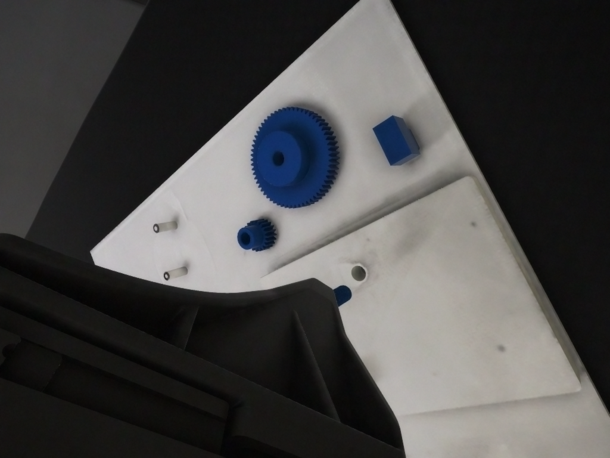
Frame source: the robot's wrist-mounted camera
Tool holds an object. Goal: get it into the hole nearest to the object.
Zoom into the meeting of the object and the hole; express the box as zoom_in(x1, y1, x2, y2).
zoom_in(310, 240, 410, 340)
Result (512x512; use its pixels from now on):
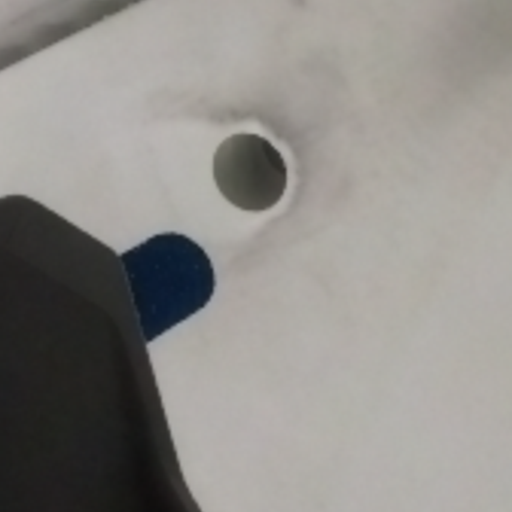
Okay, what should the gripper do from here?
Shift the object 7.2 mm left. Then slide it straight in.
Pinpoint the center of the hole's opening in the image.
[248, 172]
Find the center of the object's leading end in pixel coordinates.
[177, 272]
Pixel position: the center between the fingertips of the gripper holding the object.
[1, 277]
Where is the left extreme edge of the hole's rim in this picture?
[212, 165]
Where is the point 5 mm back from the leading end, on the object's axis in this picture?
[152, 287]
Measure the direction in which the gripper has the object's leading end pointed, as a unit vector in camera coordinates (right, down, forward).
[0.57, -0.14, 0.81]
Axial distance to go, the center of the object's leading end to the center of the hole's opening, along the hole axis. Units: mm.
31.9 mm
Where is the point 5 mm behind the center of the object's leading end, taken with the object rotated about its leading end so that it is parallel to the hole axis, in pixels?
[153, 288]
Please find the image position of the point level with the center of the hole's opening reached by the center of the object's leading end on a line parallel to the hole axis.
[308, 185]
